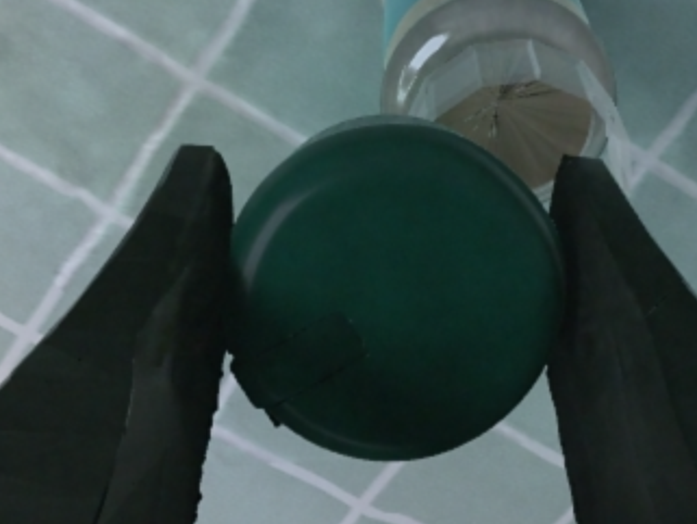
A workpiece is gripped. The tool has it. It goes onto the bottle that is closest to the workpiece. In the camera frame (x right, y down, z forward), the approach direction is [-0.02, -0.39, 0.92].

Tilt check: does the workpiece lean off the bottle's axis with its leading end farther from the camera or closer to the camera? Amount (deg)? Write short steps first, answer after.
Leading end at (388, 246)
20 mm back along its center line: (388, 297)
If it were straight, that would be at (388, 339)
The difference has a component of 39.2 px closer to the camera
At about 7.98 px/mm, that's 39.2 / 7.98 = 4.9 mm
Its rear end leans asin(4.9 / 20) = 14° that way, so its leading end points farther from the camera
=> 14° farther
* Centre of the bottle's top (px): (518, 178)
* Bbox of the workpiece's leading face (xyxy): [253, 114, 522, 375]
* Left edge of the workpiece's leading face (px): (253, 262)
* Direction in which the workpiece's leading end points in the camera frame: [-0.02, -0.15, 0.99]
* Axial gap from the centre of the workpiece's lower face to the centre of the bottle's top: 16.3 mm
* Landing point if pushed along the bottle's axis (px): (388, 186)
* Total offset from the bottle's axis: 17.6 mm
